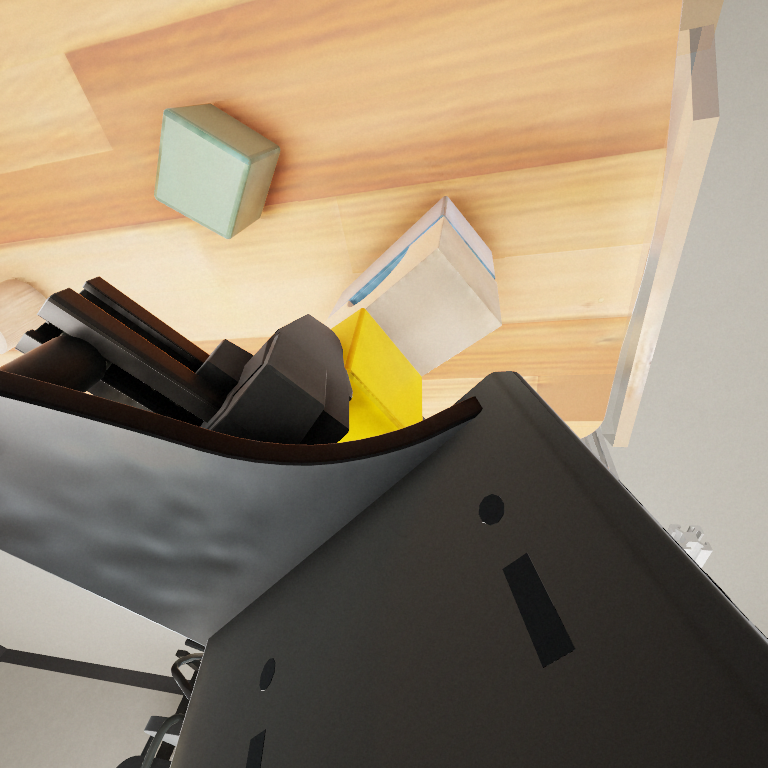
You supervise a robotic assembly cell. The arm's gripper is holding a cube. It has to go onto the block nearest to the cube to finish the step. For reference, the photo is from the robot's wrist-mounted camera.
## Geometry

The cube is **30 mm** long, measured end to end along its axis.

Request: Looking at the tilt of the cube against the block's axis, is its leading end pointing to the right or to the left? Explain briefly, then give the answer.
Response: Leading end at x=356, y=366
10 mm back along its center line: x=352, y=386
If it were straight, that would be at x=348, y=387
The difference has a component of 3.0 px to the right
At about 3.67 px/mm, that's 3.0 / 3.67 = 0.8 mm
Its rear end leans asin(0.8 / 10) = 5° that way, so its leading end points to the left
Answer: left

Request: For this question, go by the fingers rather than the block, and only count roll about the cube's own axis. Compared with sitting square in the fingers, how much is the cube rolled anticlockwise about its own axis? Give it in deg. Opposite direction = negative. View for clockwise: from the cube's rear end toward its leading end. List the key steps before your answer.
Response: Across its leading end, its midline runs from x=324, y=331 to x=385, y=397
Square in the fingers, that would run from x=320, y=335 to x=390, y=394
So it's rolled about 8° clockwise
Answer: -8

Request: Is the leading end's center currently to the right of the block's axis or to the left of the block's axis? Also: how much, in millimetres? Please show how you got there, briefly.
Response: Leading end at x=356, y=366, block at x=392, y=346
Gap along the axis ≈ 12.1 mm
Pushed straight on, it lands at x=365, y=344
Its miss has a component of 26.6 px to the left
Scale that way ≈ 3.17 px/mm
Offset = 26.6 / 3.17 = 8.4 mm
Answer: 8.4 mm left

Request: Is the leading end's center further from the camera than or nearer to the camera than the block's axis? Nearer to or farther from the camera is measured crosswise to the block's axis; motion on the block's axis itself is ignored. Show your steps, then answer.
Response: Leading end at x=356, y=366, block at x=392, y=346
Gap along the axis ≈ 12.1 mm
Pushed straight on, it lands at x=365, y=344
Its miss has a component of 6.2 px further from the camera
Scale that way ≈ 2.63 px/mm
Offset = 6.2 / 2.63 = 2.4 mm
Answer: further

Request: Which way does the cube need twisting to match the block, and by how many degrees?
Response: Counterclockwise, 7°

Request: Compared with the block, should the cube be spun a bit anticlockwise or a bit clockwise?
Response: anticlockwise

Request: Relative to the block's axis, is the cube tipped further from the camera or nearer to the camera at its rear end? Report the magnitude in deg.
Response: 3° nearer

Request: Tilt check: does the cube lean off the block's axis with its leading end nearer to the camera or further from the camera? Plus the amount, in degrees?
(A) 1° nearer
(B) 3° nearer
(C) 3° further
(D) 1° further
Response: C
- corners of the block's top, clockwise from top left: x=299, y=364, x=437, y=247, x=503, y=325, x=360, y=416
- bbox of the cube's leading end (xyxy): [289, 304, 423, 416]
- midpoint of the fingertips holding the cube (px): x=347, y=393
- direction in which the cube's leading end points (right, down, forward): [0.07, -0.60, 0.80]
